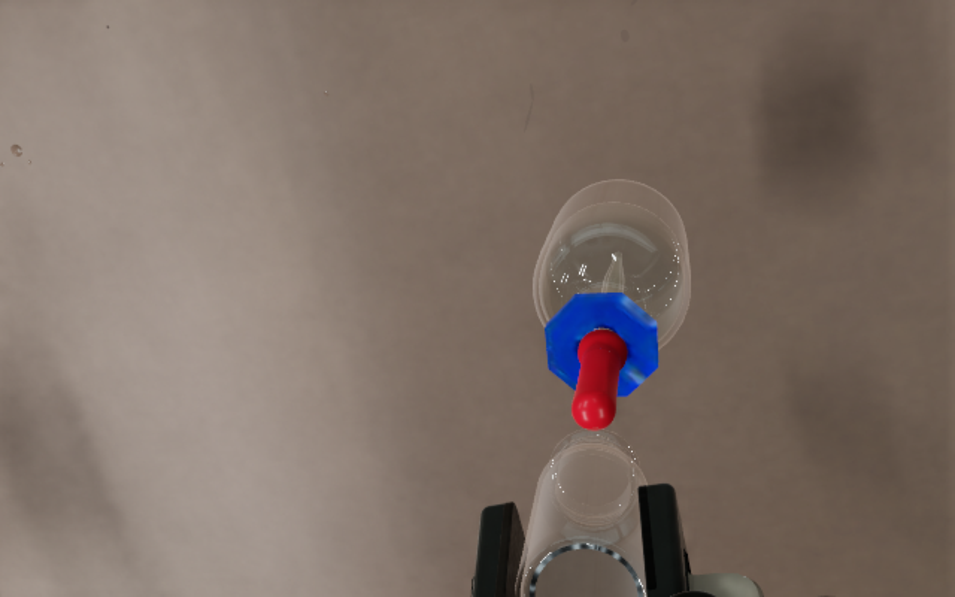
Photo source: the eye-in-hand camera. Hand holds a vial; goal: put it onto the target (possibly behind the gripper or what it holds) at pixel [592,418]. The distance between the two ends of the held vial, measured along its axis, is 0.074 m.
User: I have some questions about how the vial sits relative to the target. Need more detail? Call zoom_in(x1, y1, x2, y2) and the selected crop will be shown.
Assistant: zoom_in(500, 357, 740, 597)
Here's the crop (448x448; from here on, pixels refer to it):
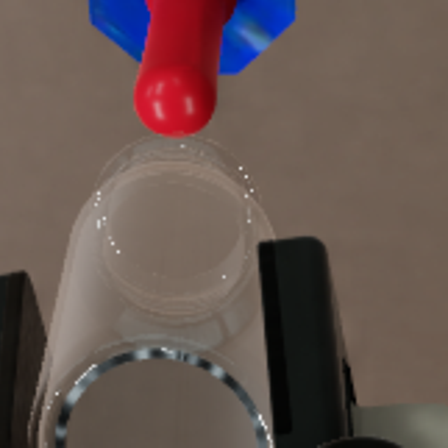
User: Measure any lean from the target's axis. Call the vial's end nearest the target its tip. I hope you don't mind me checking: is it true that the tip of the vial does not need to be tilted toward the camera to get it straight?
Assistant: No
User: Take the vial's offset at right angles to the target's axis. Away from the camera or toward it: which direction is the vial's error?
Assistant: Toward the camera.
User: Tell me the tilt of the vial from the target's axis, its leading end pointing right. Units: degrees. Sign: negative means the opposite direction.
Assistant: -1
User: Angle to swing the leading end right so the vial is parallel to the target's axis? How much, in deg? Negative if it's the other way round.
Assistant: 1
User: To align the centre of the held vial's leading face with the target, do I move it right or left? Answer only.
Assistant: Left
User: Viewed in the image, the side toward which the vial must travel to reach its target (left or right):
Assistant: Left
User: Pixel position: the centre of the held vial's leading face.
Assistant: x=175, y=212
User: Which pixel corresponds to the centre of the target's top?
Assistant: x=172, y=114
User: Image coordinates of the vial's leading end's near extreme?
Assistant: x=187, y=131
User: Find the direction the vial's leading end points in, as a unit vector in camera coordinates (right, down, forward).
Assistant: [0.13, -0.17, 0.98]
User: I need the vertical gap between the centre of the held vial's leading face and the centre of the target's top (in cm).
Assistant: 3.00 cm
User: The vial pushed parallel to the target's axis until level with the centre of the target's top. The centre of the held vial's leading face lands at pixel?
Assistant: x=191, y=104
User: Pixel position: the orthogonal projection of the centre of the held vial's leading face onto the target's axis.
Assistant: x=155, y=222
